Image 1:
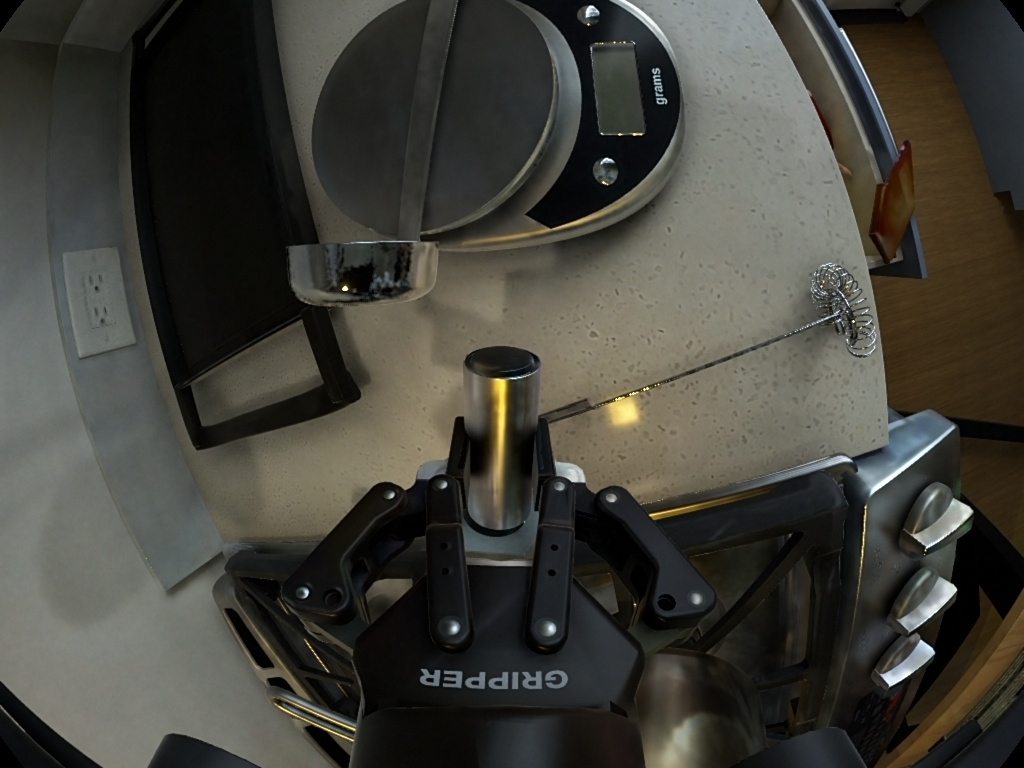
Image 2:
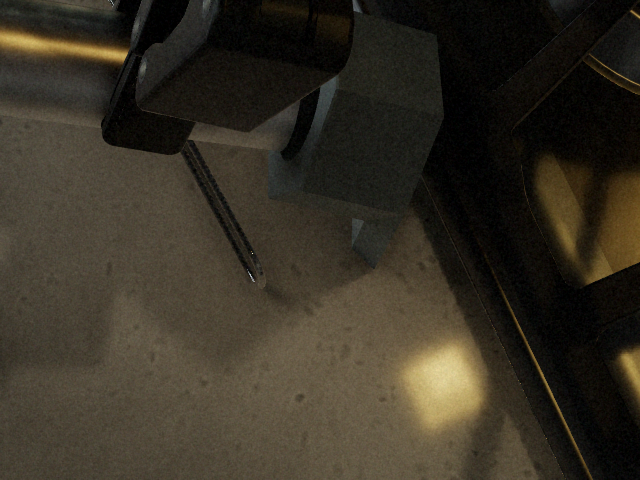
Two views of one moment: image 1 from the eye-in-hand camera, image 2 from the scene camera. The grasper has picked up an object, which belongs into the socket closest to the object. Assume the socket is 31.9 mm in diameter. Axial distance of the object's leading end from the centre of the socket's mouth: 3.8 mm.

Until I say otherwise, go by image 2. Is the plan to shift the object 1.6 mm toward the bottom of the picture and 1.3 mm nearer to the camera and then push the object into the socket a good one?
Not yet. Tilt the object's tail end 6 degrees toward the top of the picture, pivoting on its leading end. Then make that move, and push it straight in.
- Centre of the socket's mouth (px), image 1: (494, 511)
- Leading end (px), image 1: (499, 507)
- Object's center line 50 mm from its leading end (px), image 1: (501, 422)
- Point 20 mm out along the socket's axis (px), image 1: (497, 484)
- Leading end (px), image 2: (287, 95)
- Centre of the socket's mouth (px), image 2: (299, 105)
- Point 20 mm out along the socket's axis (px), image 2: (231, 87)
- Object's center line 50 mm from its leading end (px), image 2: (105, 69)
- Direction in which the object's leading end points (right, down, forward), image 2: [0.95, 0.10, 0.28]
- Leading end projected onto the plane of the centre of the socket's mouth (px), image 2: (299, 99)
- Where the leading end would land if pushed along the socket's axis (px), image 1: (498, 511)
